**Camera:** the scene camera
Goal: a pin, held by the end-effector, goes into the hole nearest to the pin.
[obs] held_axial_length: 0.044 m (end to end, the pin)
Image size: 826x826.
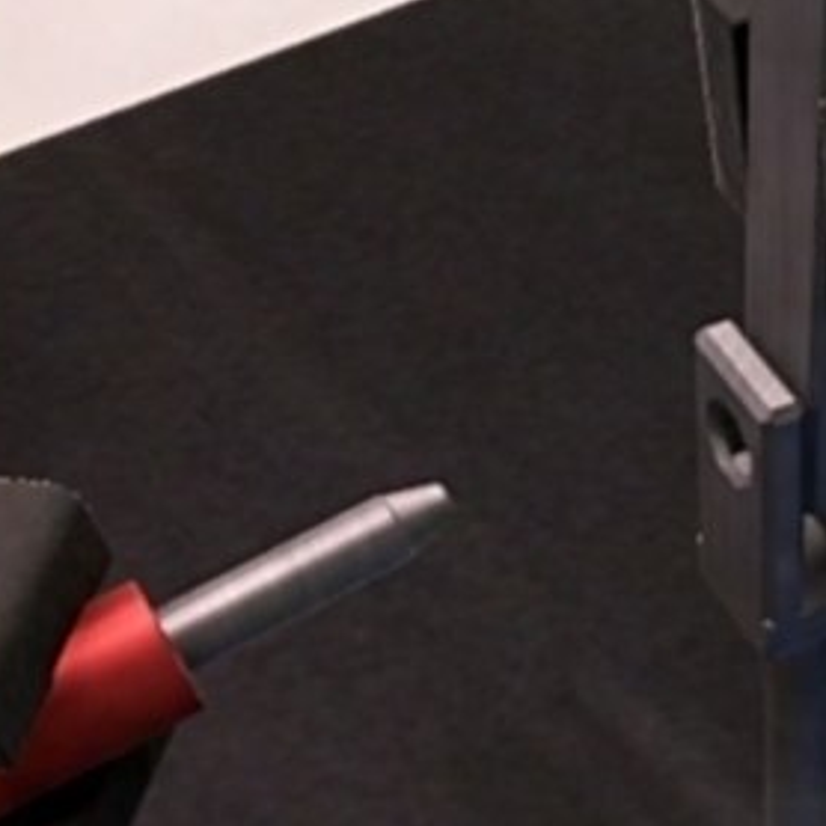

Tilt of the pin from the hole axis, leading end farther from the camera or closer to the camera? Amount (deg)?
6.3 deg closer
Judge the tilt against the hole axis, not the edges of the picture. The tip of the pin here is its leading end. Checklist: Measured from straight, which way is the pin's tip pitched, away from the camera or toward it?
The tip is pitched 6.3° toward the camera.
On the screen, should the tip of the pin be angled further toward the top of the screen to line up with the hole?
No
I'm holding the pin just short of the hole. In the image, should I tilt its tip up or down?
Down
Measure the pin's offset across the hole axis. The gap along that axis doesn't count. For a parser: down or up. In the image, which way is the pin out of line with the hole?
up
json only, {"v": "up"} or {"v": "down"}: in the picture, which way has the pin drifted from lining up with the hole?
{"v": "up"}
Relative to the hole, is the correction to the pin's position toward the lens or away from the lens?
Away from the lens
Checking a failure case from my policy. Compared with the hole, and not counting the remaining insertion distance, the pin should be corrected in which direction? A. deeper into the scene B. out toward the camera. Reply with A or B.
A
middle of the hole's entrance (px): (729, 442)
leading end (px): (448, 499)
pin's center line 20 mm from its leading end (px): (192, 632)
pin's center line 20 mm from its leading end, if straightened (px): (177, 593)
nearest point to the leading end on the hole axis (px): (455, 539)
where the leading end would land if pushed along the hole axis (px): (727, 403)
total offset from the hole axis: 4 mm
